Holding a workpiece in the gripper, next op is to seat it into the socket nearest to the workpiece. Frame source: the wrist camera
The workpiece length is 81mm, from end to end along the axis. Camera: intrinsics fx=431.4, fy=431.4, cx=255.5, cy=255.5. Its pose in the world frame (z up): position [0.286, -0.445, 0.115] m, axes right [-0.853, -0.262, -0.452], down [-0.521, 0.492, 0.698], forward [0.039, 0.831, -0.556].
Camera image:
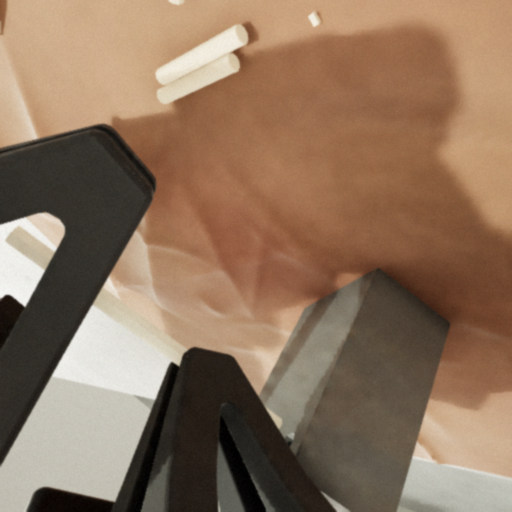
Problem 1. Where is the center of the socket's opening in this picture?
(286, 442)

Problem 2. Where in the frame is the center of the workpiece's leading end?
(276, 425)

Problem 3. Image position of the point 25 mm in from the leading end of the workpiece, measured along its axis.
(206, 375)

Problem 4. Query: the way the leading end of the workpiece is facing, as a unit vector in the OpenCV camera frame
[0.72, 0.63, 0.29]

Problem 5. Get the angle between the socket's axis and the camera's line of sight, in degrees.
67

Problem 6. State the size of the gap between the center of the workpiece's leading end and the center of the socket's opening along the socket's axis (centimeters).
0.51

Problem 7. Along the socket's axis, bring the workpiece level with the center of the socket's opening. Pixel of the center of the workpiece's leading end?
(291, 436)

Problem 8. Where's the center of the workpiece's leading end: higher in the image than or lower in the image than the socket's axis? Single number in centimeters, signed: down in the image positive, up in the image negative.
-0.21

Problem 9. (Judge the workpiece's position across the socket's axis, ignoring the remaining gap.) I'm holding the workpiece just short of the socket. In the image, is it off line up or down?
up

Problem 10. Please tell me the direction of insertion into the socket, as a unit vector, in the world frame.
[-0.99, 0.17, 0.00]

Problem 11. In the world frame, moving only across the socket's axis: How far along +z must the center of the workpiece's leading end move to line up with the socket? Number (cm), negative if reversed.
+0.19

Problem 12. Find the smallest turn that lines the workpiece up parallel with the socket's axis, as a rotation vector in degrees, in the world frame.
[0, 3, 11]

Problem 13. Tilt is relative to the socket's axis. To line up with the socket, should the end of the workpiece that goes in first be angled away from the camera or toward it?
toward

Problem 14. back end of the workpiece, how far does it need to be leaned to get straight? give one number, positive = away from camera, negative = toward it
+12°

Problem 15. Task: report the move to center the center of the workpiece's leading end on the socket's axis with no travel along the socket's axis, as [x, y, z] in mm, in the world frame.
[0.2, 0.9, 1.9]
